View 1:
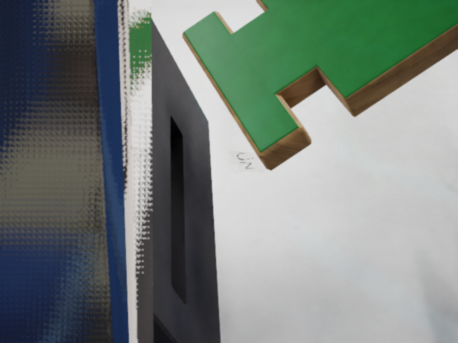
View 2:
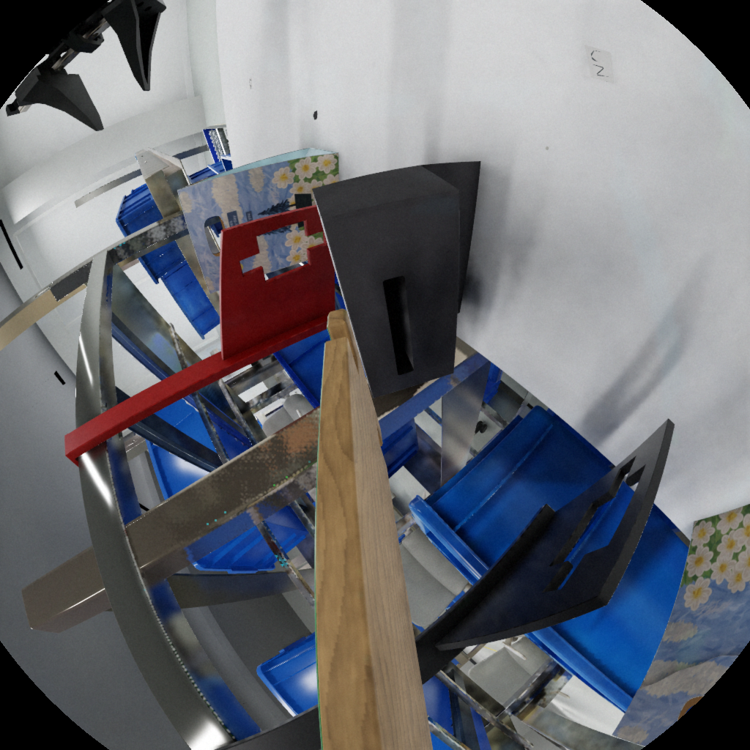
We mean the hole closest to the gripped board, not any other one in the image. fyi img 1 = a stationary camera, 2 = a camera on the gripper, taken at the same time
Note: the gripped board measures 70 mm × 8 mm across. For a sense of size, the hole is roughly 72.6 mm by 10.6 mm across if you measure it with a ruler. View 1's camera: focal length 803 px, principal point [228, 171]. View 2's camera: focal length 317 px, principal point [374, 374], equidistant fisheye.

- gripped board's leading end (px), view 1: [220, 96]
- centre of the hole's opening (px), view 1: [177, 201]
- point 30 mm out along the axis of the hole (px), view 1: [267, 174]
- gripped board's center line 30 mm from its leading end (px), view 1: [307, 37]
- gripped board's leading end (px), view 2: [357, 377]
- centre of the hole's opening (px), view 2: [400, 332]
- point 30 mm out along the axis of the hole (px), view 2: [420, 374]
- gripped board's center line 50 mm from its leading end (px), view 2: [364, 461]
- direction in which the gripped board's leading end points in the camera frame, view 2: [-0.10, -0.56, 0.82]
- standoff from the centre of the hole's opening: 26 mm
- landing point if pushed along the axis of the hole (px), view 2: [346, 339]
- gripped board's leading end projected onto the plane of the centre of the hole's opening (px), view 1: [138, 123]
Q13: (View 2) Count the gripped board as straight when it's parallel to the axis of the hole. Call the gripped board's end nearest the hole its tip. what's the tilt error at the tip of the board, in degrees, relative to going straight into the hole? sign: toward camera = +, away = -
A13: -18°
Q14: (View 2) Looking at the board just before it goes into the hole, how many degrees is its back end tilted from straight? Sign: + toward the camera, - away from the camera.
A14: +18°
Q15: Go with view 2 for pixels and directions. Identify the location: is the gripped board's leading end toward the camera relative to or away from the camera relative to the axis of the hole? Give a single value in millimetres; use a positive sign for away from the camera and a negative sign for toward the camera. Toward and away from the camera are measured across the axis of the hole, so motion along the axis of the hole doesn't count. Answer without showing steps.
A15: -10
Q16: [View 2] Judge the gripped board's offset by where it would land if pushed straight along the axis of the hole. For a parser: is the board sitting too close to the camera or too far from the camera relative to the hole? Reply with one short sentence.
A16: It is too close to the camera.
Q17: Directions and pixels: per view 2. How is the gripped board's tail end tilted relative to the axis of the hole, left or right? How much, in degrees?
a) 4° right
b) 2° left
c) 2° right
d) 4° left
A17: d
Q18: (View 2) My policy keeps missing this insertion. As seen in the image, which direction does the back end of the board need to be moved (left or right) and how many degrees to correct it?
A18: Right, 4 degrees
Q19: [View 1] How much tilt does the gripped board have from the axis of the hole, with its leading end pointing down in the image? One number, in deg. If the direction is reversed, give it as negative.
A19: 16
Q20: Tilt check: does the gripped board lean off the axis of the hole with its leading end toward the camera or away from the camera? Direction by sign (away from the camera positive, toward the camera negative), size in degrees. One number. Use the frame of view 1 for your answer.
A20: -9
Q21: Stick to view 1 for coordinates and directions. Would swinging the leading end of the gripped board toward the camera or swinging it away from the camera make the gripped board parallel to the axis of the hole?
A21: away
